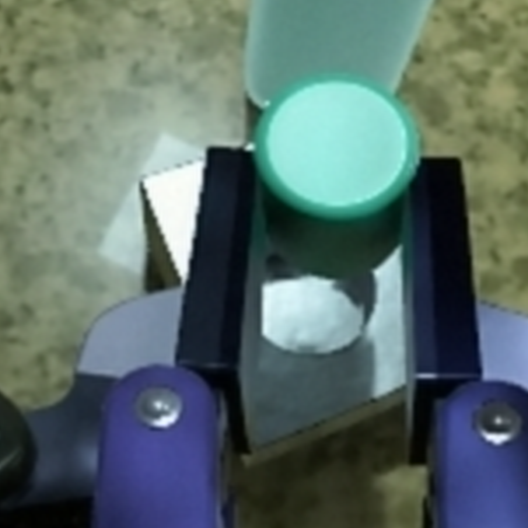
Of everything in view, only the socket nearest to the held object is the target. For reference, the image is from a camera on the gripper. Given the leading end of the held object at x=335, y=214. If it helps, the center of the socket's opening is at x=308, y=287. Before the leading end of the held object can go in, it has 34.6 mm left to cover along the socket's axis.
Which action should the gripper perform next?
Tilt the held object's top 7.7° right and 2.4° farther from the camera, pivoting on its lower end. Shift the held object 1.5 mm closer to the camera. Then push it straight in.
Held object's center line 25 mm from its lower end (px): x=335, y=143
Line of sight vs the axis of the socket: 18.5°
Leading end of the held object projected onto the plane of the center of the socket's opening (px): x=309, y=279
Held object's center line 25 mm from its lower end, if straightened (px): x=362, y=145
